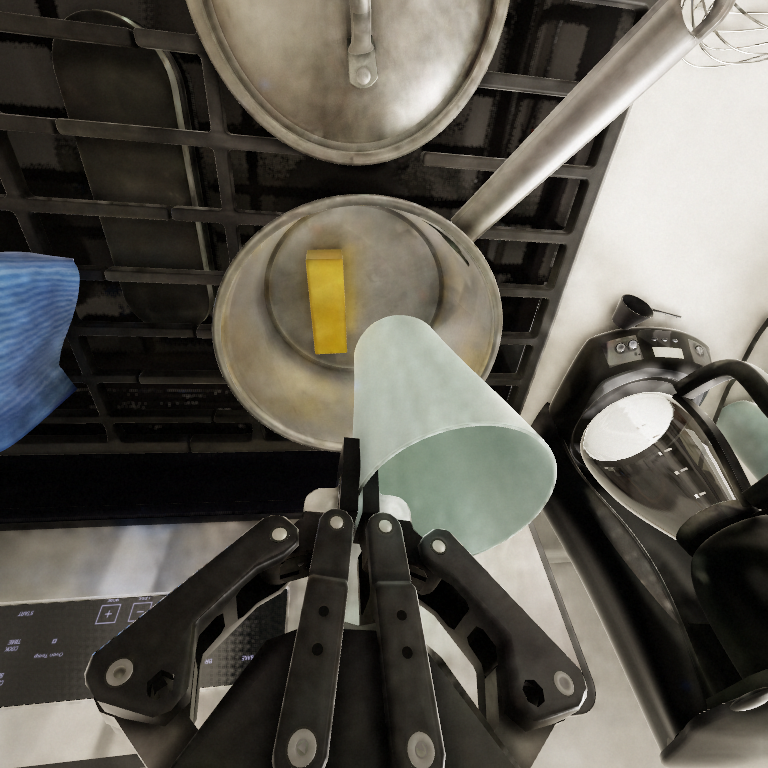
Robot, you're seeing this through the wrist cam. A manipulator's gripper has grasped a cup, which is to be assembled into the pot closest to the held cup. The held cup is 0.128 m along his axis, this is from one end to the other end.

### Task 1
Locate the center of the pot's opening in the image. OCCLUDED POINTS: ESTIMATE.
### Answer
(363,350)
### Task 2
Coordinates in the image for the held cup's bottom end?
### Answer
(395,352)
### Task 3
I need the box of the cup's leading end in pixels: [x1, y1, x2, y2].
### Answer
[354, 314, 435, 386]
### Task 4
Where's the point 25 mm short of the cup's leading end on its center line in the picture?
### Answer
(403,371)
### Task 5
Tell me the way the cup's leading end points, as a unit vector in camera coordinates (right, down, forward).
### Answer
[-0.17, -0.56, 0.81]
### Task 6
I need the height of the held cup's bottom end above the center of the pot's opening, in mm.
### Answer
2.7
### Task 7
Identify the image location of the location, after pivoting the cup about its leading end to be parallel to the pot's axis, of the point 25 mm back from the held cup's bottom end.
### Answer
(401,372)
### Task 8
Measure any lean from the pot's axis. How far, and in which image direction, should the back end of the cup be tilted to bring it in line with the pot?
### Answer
4° to the left
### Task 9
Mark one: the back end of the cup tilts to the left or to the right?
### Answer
right
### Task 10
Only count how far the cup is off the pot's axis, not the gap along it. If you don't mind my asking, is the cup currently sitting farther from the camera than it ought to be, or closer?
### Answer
farther
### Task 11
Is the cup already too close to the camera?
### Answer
No
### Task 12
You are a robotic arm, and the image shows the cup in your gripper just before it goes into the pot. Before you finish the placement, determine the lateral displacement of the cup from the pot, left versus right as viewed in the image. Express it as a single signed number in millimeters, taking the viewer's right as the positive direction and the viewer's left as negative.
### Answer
+21.6 mm
